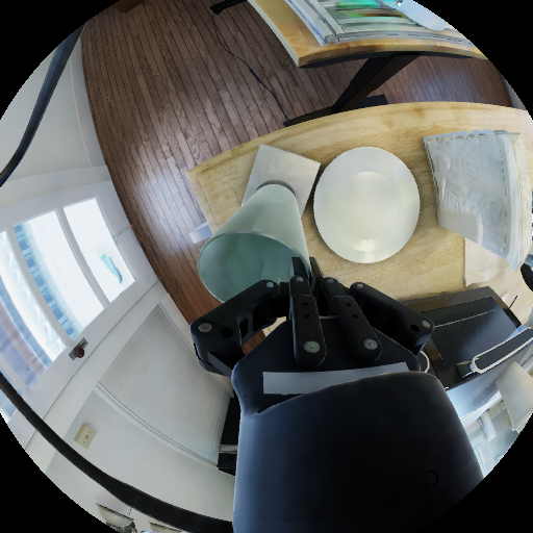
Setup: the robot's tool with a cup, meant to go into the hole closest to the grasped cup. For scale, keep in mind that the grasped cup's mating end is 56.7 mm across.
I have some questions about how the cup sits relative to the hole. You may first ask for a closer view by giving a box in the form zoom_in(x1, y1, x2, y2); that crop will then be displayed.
zoom_in(180, 110, 380, 310)
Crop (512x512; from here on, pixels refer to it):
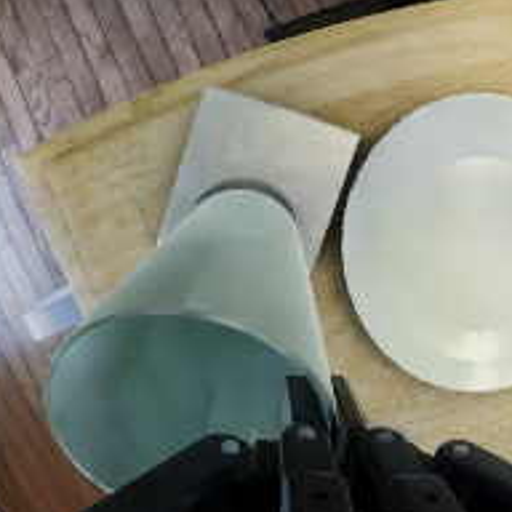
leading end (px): (242, 242)
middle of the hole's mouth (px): (242, 234)
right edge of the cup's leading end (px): (300, 246)
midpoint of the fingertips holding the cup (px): (313, 401)
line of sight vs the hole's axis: 7 deg
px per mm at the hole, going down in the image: 1.9
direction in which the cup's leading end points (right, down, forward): [0.16, -0.67, 0.73]
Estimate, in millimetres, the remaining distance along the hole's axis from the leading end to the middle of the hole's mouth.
Can't tell exactly from nearly end-on: probably 15 to 44 mm. A look from the side would settle it.
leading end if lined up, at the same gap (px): (241, 239)
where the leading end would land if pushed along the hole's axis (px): (244, 237)
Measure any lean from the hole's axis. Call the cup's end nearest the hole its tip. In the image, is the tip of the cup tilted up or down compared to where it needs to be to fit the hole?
up
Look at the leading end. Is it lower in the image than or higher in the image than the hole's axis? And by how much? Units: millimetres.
lower, 1.4 mm
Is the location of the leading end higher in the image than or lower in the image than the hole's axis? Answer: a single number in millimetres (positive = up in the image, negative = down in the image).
-1.4
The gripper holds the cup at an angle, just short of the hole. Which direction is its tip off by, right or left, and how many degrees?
Right, 5 degrees
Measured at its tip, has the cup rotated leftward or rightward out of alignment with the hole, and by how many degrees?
Rightward, 5°
